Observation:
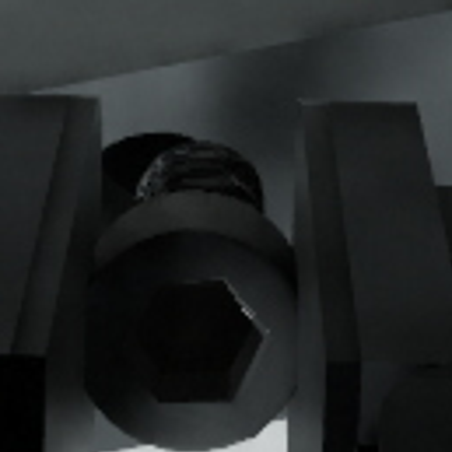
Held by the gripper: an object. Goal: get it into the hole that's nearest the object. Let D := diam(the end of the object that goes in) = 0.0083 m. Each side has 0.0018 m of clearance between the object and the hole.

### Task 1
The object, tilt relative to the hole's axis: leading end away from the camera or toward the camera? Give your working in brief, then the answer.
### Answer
If it were straight, the object would be seen about 22° from end-on
It's seen about 16° from end-on
Its tail end leans 22 - 16 = 6° toward the camera, so its leading end points away from the camera
Answer: Away
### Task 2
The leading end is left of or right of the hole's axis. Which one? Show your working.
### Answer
Leading end at x=200, y=201, hole at x=159, y=216
Gap along the axis ≈ 3.4 mm
Pushed straight in, it lands at x=202, y=182
Its miss has a component of 38.4 px right
Scale that way ≈ 15.08 px/mm
Offset = 38.4 / 15.08 = 2.5 mm
Answer: Right
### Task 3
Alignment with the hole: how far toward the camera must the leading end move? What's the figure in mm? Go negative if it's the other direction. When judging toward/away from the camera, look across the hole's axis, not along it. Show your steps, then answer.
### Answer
Leading end at x=200, y=201, hole at x=159, y=216
Gap along the axis ≈ 3.4 mm
Pushed straight in, it lands at x=202, y=182
Its miss has a component of 39.4 px toward the camera
Scale that way ≈ 14.15 px/mm
Offset = 39.4 / 14.15 = 2.8 mm
Answer: -2.8
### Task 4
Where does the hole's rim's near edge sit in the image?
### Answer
x=170, y=131
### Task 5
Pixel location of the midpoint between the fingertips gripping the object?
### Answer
x=192, y=305
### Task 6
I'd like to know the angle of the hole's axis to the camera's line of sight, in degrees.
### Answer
22°
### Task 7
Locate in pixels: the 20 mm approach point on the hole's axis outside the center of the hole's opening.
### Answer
x=141, y=345
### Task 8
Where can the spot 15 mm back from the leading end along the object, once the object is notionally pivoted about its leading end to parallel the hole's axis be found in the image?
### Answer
x=190, y=296
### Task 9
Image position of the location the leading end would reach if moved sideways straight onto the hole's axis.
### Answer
x=156, y=236
